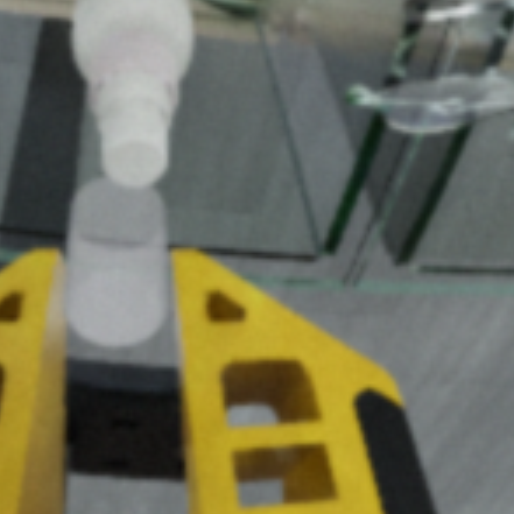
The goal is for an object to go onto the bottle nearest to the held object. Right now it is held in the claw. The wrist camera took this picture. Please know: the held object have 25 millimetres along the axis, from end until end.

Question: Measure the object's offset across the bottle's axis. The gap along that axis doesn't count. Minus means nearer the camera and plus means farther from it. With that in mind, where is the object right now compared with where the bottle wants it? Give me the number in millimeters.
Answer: -1.6 mm
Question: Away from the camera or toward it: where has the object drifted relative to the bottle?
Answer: Toward it
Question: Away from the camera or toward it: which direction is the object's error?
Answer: Toward the camera.
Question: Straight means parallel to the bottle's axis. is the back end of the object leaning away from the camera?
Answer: no
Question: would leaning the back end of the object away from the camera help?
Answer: yes
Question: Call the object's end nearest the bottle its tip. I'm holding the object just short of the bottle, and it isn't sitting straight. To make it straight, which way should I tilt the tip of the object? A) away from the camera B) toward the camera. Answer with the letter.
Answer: B
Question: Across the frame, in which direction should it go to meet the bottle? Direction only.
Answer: right
